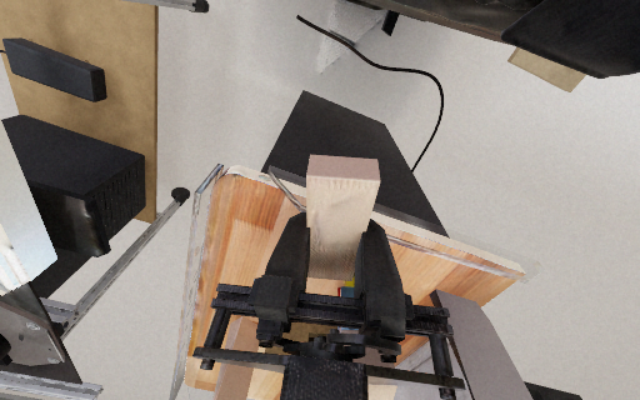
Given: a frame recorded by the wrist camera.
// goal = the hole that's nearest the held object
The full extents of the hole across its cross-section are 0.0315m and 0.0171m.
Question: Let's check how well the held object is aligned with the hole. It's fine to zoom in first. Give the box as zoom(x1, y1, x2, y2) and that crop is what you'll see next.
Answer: zoom(200, 140, 460, 400)
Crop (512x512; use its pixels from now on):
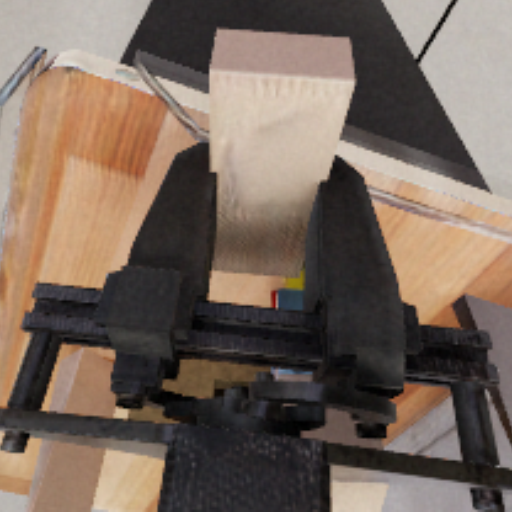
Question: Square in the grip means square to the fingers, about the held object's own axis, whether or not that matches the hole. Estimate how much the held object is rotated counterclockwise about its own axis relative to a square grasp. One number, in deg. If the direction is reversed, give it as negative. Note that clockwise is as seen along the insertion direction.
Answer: +1
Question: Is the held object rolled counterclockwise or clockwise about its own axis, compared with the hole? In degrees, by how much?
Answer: clockwise, 1°
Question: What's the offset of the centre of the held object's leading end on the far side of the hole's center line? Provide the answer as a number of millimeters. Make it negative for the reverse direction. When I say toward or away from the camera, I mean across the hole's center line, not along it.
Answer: +21.9
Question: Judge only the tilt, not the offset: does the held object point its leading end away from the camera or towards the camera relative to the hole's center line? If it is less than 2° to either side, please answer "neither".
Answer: neither
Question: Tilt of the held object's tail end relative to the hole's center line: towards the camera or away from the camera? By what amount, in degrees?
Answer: towards, 1°
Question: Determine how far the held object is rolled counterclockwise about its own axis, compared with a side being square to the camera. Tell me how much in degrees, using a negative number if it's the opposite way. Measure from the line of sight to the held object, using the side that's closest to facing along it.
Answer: +3
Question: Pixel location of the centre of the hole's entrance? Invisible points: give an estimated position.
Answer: [247, 402]
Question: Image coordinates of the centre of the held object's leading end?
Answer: [256, 255]
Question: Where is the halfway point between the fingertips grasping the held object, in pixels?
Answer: [267, 172]
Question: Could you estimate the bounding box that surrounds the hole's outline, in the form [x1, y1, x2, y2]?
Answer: [210, 379, 283, 426]
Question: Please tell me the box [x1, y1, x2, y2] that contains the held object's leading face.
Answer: [212, 233, 298, 279]
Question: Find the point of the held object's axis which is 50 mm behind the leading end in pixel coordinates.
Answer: [266, 167]
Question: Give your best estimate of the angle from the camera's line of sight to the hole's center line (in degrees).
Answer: 14°
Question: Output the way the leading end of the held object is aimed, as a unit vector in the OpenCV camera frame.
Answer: [-0.02, 0.68, 0.73]
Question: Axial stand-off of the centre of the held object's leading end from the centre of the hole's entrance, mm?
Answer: Hard to tell from nearly end-on: probably 81 to 107 mm. A look from the side would help.
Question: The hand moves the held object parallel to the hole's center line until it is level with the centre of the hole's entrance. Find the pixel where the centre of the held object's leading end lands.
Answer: [248, 350]
